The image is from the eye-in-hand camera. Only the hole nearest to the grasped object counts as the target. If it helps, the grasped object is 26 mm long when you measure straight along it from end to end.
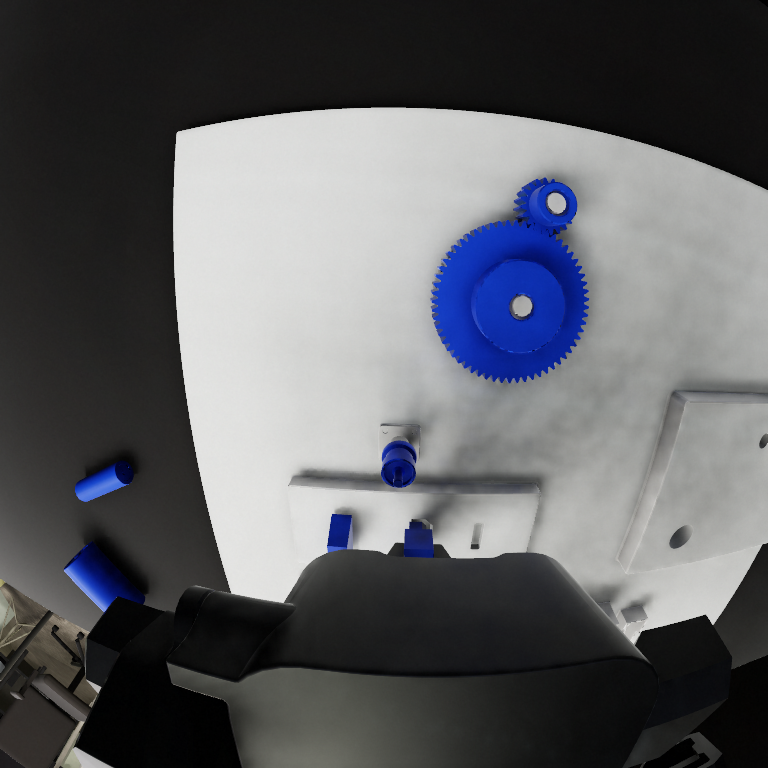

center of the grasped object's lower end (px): (417, 536)
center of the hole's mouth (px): (421, 534)
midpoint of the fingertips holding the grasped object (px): (414, 552)
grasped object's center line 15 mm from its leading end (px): (417, 554)
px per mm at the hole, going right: 2.1
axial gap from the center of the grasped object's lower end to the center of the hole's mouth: 1 mm
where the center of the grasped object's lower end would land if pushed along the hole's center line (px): (417, 534)
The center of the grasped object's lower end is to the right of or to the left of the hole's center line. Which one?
left
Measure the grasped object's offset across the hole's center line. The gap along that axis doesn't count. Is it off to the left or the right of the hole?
left
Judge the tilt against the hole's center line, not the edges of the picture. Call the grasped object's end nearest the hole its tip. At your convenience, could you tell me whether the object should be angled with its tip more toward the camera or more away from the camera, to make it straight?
Toward
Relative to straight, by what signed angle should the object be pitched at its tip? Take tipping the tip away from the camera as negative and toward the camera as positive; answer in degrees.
+8°
